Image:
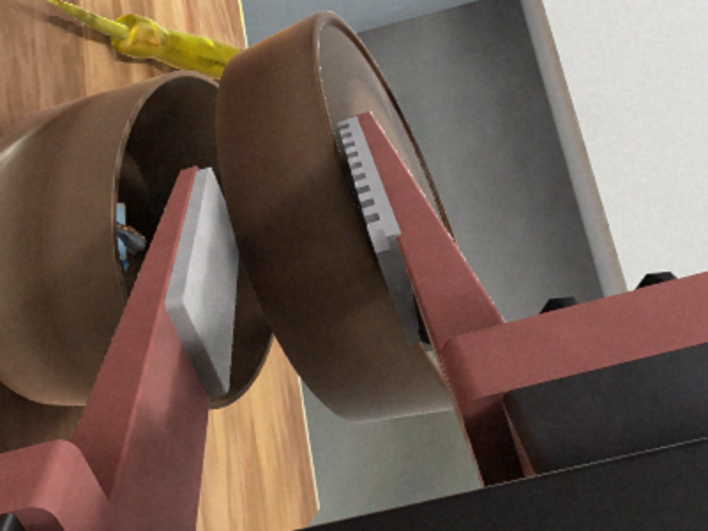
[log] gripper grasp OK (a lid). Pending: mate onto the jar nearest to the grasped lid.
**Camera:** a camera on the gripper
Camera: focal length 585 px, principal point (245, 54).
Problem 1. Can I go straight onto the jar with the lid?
No. Swing the lid's back end 9.6 degrees toward the bottom of the picture, pivoting on its leading end. Shift the lid 0.09 cm toward the top of the picture and 0.61 cm away from the viewer. Then guide it straight on.
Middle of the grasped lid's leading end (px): (314, 213)
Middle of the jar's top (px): (216, 224)
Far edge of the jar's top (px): (280, 215)
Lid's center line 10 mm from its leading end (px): (348, 202)
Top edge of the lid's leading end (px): (262, 52)
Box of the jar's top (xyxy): [113, 69, 283, 410]
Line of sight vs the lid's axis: 70.1 degrees
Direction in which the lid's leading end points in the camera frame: [-0.85, 0.40, 0.35]
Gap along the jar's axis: 3.43 cm
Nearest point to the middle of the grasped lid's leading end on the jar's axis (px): (321, 209)
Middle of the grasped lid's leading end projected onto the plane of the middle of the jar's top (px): (206, 228)
